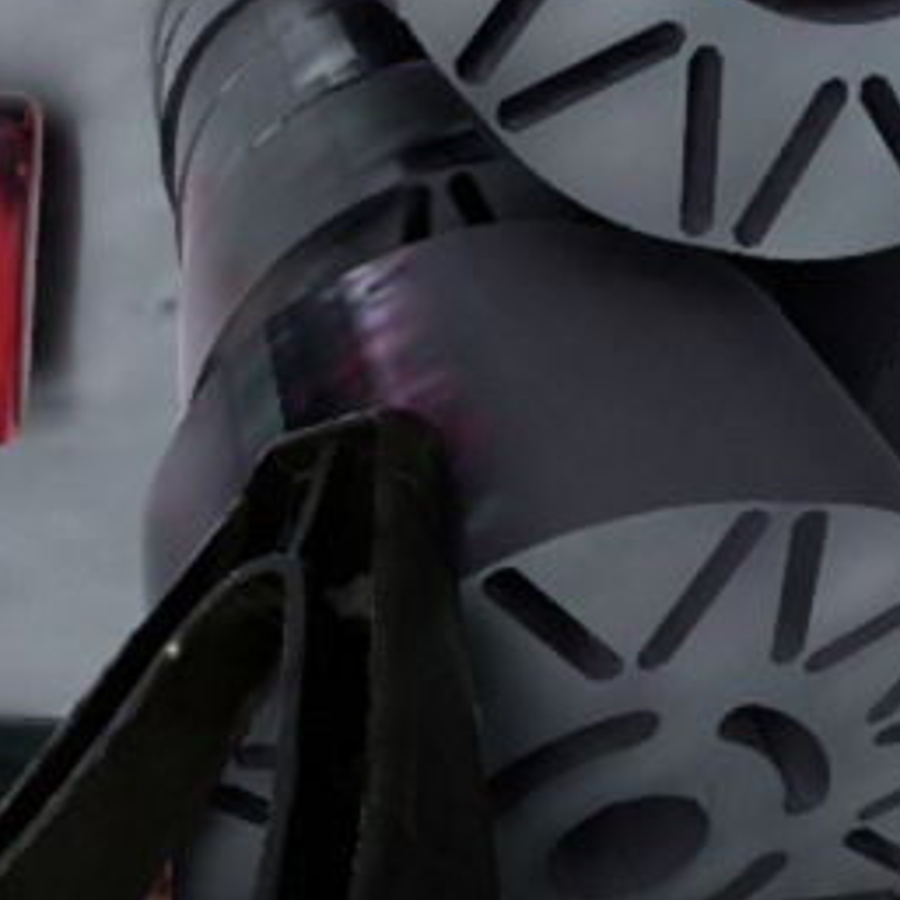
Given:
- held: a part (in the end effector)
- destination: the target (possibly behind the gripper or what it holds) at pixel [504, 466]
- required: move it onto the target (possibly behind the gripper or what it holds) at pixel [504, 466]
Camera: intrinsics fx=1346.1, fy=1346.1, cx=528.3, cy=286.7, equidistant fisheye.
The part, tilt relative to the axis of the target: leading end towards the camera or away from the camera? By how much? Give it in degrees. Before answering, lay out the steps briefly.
If it were straight, the part would be seen about 37° from end-on
It's seen about 44° from end-on
Its tail end leans 44 - 37 = 7° away from the camera, so its leading end points towards the camera
Answer: Towards, 7 deg

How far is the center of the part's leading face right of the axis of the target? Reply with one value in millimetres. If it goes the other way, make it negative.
-3.2

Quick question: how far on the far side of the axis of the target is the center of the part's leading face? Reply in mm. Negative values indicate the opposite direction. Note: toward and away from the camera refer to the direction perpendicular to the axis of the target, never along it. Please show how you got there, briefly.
Leading end at (504, 541), target at (504, 466)
Gap along the axis ≈ 17.7 mm
Pushed straight on, it lands at (470, 456)
Its miss has a component of 22.0 px towards the camera
Scale that way ≈ 7.24 px/mm
Offset = 22.0 / 7.24 = 3.0 mm
Answer: -3.0
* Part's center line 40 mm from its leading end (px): (626, 844)
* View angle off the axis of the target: 34 deg
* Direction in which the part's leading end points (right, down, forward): [-0.27, -0.49, 0.83]
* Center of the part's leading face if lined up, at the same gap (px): (541, 551)
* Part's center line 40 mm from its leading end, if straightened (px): (614, 812)
